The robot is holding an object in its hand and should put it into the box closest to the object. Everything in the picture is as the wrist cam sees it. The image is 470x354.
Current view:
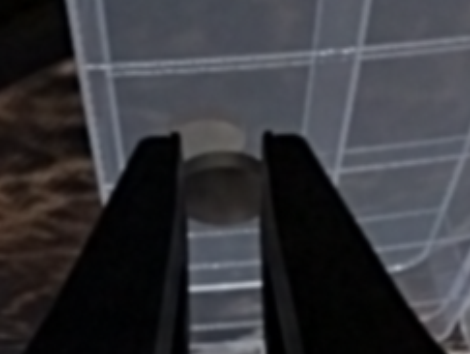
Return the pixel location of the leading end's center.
(222, 173)
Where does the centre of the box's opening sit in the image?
(221, 126)
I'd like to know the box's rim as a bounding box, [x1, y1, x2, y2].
[85, 52, 355, 186]
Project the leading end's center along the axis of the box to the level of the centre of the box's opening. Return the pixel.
(219, 146)
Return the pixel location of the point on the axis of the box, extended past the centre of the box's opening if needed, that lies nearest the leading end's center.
(223, 154)
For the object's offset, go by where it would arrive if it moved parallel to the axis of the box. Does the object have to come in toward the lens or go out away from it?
in
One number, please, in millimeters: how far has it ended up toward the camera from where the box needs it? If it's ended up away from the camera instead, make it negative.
-4.1 mm
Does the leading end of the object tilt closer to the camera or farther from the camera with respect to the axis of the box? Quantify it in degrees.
5.0° farther
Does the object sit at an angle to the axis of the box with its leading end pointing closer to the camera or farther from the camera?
farther
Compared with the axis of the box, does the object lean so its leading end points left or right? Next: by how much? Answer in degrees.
3.8° right
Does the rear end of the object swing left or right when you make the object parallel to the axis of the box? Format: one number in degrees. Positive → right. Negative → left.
3.8
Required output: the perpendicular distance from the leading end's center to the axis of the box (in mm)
4.1
